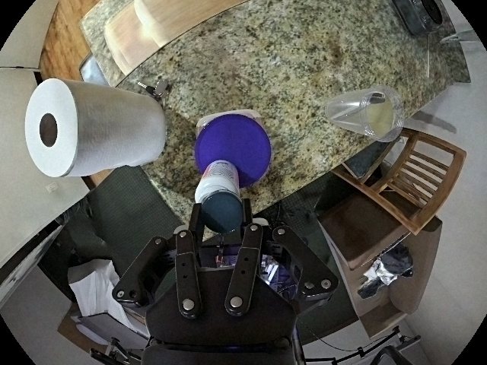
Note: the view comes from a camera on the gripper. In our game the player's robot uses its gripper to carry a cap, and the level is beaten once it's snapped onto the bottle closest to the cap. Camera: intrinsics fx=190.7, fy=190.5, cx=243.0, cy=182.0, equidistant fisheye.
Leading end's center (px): [223, 209]
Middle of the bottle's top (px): [215, 208]
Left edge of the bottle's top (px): [197, 205]
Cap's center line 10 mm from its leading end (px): [222, 213]
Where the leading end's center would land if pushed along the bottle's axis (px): [223, 204]
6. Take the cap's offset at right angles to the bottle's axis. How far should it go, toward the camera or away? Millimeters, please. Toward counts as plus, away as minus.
-5.8 mm
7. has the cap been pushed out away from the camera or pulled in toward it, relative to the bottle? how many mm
pulled in toward the camera, 5.8 mm
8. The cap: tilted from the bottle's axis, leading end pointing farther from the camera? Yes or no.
Yes
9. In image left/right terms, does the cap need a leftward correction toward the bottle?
Yes
